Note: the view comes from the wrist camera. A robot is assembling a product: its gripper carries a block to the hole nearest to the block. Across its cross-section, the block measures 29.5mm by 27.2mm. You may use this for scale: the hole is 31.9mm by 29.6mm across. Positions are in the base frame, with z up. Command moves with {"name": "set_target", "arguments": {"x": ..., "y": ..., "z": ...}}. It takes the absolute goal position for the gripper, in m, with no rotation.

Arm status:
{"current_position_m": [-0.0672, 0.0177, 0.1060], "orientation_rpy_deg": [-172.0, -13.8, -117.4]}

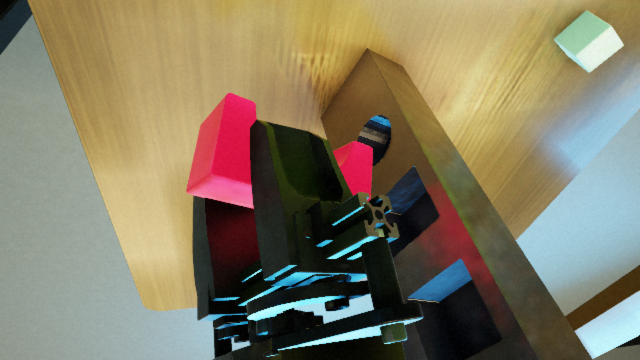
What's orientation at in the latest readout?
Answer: [-172.0, -13.8, -117.4]

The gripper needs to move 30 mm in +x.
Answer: {"name": "set_target", "arguments": {"x": -0.0372, "y": 0.0177, "z": 0.1060}}
